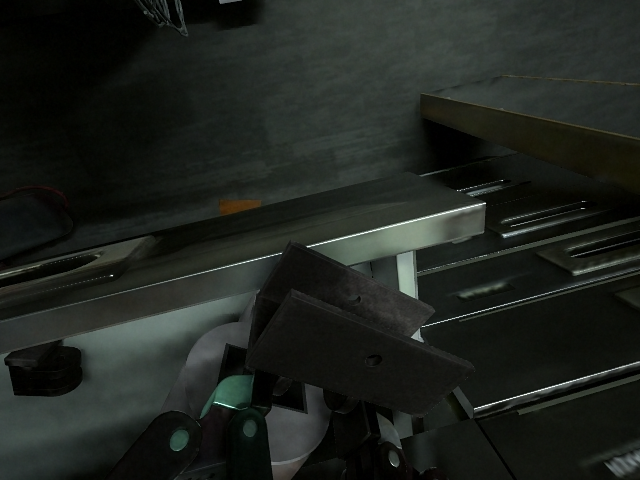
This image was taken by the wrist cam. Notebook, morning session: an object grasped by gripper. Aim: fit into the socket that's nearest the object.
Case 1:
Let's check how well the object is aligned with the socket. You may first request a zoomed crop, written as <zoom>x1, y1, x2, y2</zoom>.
<zoom>200, 190, 490, 480</zoom>
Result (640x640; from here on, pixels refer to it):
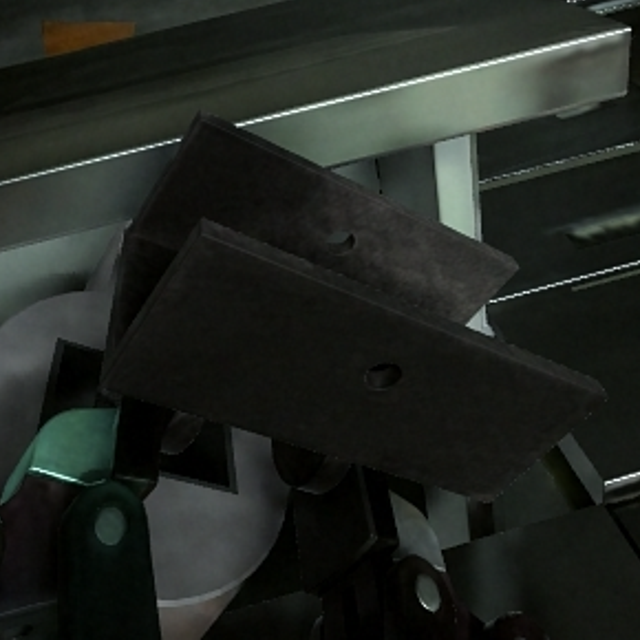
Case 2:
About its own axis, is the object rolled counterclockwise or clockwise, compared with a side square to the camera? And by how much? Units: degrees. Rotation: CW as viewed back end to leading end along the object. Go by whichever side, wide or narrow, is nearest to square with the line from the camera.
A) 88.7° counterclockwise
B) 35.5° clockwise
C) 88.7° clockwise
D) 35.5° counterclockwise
D
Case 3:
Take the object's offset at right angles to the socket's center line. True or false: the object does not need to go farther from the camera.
False
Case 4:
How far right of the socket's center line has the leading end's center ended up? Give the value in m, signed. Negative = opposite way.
0.0162
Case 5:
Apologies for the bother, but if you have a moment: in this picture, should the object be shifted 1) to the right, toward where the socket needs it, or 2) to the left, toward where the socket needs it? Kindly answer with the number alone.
2
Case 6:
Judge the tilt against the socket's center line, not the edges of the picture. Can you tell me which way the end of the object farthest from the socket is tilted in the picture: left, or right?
Right
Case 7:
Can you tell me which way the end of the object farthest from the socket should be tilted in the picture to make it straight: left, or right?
Left
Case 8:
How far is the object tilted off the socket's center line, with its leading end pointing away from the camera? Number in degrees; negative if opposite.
3.2
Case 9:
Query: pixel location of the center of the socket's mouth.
x=143, y=412
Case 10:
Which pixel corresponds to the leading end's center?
x=218, y=438
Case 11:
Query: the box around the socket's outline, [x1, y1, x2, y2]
[44, 343, 229, 487]
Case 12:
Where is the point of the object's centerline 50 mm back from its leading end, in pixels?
x=358, y=262
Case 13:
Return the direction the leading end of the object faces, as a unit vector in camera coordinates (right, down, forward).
[-0.51, 0.79, 0.34]
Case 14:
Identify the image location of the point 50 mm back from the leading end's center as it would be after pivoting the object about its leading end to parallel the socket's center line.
x=351, y=248
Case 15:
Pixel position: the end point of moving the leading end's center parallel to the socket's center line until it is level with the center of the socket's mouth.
x=175, y=499
